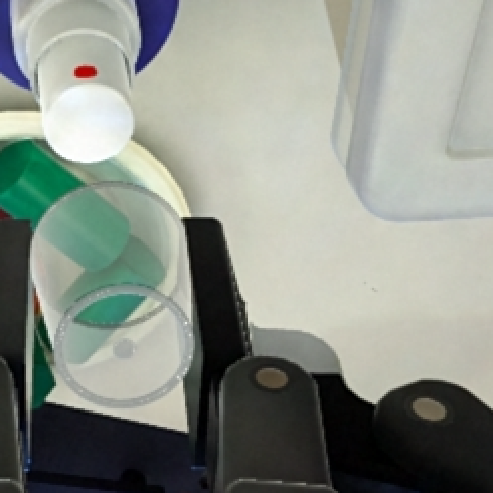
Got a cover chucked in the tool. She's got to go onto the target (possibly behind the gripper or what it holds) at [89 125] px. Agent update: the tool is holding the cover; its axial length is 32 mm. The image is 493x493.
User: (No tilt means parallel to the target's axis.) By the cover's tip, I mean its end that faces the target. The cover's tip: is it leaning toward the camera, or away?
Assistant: away
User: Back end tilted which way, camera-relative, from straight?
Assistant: Toward the camera.
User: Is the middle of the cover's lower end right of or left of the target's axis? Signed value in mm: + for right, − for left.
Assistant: 0.2
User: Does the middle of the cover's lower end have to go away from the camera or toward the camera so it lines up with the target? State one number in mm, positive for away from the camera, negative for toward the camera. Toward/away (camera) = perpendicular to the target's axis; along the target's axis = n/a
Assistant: -0.3
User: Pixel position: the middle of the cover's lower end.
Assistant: (109, 256)
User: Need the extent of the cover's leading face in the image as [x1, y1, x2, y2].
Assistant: [29, 180, 188, 327]
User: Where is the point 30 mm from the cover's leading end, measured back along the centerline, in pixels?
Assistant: (123, 345)
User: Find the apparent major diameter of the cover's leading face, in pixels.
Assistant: 160 px
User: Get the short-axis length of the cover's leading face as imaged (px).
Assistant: 146 px
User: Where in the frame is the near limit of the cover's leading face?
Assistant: (98, 181)
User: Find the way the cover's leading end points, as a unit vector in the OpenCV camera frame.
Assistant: [-0.06, -0.44, 0.89]
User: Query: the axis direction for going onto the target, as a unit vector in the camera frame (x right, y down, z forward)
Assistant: [-0.09, -0.68, 0.73]
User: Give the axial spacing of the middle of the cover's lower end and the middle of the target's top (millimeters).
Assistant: 38.6 mm
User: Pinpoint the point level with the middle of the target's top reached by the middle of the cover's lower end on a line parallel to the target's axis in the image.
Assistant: (91, 127)
